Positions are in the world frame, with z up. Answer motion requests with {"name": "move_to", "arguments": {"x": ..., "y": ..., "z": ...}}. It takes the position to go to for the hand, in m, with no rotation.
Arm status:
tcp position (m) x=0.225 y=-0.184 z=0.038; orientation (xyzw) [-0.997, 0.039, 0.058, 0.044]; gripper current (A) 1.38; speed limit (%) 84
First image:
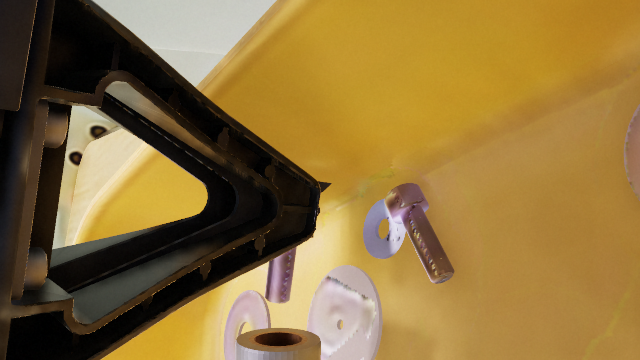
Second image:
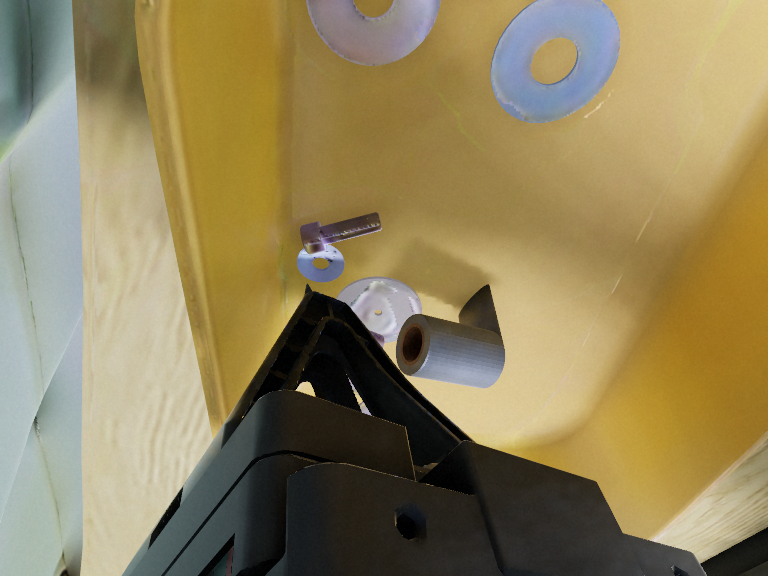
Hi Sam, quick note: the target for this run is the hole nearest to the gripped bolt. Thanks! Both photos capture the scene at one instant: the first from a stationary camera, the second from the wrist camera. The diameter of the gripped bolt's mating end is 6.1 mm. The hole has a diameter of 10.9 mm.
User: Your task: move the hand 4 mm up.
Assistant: {"name": "move_to", "arguments": {"x": 0.225, "y": -0.184, "z": 0.042}}
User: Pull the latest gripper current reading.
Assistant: 1.38 A
